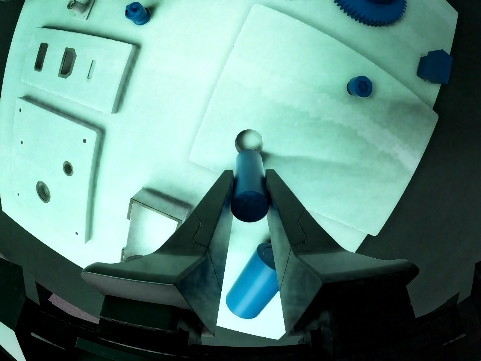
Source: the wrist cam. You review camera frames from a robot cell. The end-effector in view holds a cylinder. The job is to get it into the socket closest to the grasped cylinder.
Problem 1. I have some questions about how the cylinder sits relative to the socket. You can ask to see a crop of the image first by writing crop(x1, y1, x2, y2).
crop(190, 100, 320, 230)
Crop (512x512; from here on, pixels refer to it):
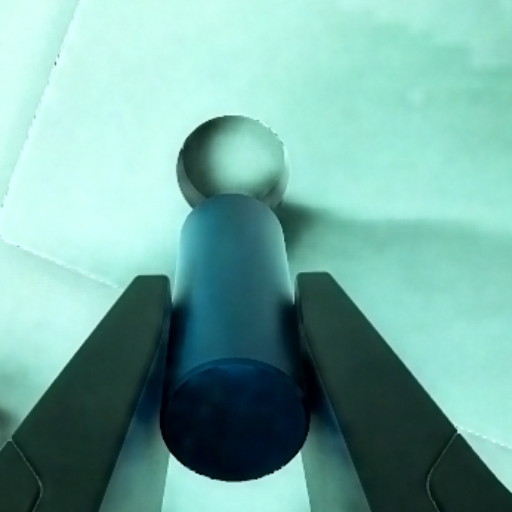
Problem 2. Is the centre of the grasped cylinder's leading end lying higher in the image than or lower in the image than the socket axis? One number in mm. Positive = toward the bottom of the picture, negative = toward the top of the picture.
11
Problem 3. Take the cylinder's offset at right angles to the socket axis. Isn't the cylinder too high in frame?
No
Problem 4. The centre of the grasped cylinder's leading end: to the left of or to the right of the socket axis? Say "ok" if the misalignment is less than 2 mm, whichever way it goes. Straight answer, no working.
ok
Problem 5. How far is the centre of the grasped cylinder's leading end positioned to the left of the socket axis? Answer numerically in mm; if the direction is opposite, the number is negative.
0
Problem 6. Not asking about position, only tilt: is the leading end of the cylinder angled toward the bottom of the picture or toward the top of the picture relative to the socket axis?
up
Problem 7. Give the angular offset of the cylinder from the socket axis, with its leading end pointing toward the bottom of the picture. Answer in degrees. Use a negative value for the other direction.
-8
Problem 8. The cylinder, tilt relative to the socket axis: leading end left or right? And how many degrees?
left, 1°
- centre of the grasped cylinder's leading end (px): (231, 241)
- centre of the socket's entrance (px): (233, 170)
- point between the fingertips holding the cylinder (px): (225, 306)
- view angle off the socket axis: 10°
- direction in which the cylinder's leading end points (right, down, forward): [0.03, -0.46, 0.89]
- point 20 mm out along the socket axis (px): (232, 198)
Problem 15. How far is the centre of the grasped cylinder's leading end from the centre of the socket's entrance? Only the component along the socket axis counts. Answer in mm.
Can't tell exactly when looking along the axis: about 0 to 12 mm. A side view would settle it.
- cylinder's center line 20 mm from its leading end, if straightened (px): (231, 280)
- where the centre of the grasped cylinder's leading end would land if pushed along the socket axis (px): (231, 238)
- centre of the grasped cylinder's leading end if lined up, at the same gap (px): (233, 172)
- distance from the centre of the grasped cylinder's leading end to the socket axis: 11 mm
